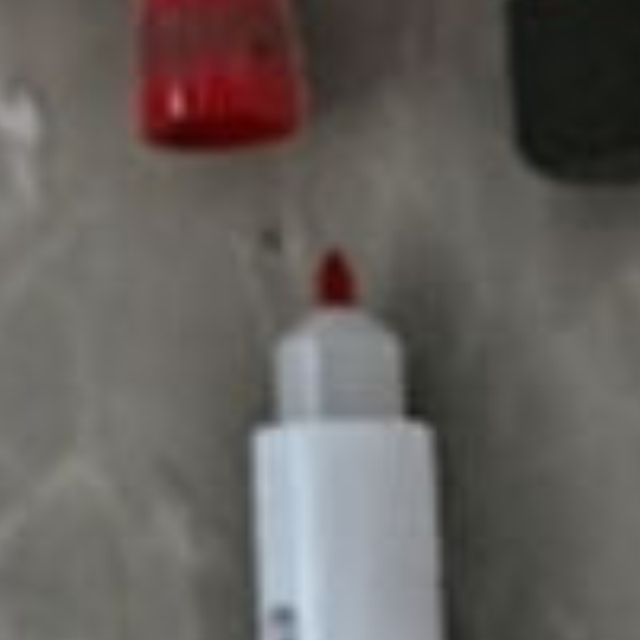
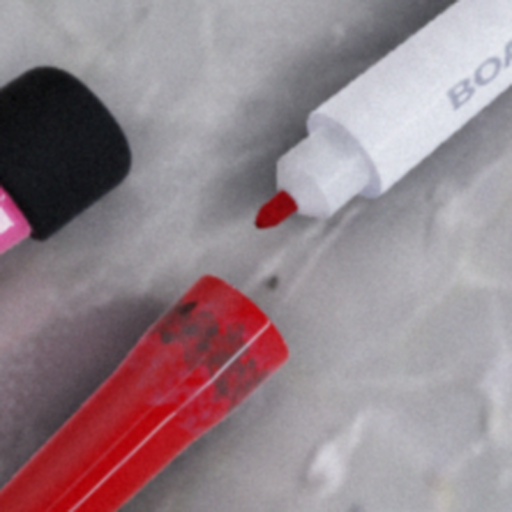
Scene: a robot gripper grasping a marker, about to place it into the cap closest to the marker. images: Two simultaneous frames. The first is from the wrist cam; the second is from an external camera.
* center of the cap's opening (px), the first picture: [222, 132]
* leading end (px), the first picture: [334, 247]
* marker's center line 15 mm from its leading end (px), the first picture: [342, 431]
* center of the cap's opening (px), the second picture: [245, 317]
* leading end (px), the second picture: [255, 227]
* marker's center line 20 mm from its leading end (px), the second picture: [370, 134]
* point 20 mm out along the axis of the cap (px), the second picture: [359, 207]
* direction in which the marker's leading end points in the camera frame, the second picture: [-0.65, 0.60, -0.46]
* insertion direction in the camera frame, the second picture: [-0.59, 0.64, -0.48]
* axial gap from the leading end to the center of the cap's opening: 10 mm
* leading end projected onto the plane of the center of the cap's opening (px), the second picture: [196, 281]
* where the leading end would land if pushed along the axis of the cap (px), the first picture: [321, 129]
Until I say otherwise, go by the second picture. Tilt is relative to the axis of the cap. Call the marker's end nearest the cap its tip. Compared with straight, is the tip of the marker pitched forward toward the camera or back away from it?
The tip is pitched back away from the camera.
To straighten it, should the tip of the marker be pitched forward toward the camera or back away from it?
The tip should be pitched forward toward the camera.
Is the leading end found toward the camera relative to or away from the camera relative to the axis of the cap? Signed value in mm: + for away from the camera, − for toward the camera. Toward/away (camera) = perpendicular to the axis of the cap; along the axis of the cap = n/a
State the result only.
4
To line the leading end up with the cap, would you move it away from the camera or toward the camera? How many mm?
4 mm toward
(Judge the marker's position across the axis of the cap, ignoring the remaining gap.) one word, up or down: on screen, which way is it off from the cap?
up
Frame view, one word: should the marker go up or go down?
down
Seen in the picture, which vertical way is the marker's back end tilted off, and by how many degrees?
Down, 4°
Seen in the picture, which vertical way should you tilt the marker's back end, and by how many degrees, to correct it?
Up, 4°
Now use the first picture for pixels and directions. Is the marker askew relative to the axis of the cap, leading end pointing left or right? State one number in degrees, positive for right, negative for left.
4
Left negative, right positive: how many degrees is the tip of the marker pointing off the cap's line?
4°
